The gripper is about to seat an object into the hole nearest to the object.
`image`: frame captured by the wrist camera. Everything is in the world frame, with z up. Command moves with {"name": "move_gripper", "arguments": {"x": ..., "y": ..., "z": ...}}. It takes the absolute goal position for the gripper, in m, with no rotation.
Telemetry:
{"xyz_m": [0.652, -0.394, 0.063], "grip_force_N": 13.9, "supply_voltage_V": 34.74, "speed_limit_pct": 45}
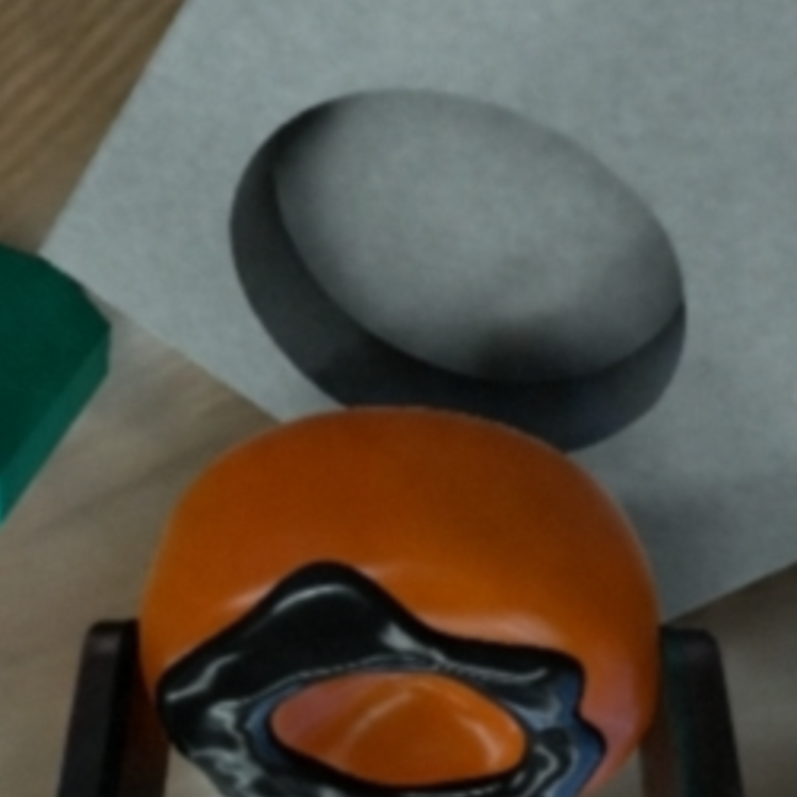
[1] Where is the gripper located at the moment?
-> [0.652, -0.394, 0.063]
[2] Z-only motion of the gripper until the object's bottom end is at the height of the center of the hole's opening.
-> {"name": "move_gripper", "arguments": {"x": 0.652, "y": -0.394, "z": 0.039}}
